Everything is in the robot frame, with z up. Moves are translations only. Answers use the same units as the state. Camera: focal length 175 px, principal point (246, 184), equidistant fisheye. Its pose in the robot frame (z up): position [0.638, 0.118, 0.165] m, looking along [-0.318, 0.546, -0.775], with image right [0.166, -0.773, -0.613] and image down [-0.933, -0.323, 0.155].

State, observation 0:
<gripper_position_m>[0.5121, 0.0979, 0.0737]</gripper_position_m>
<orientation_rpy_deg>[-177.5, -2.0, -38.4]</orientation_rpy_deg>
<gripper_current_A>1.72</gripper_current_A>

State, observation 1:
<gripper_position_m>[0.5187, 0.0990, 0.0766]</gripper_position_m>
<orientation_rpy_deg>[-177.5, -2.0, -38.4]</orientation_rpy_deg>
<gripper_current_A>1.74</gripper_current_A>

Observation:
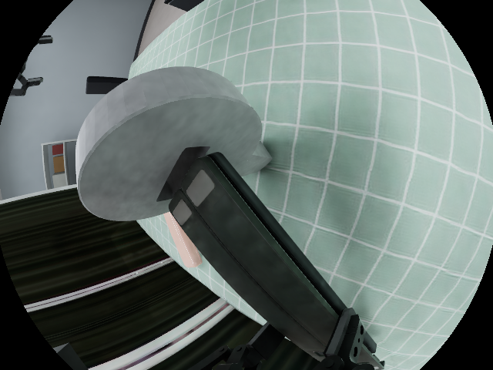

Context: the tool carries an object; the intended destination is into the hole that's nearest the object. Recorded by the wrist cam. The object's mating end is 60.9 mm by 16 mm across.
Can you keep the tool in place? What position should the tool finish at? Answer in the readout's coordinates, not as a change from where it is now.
[0.5187, 0.0990, 0.0766]
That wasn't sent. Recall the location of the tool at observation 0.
[0.5121, 0.0979, 0.0737]
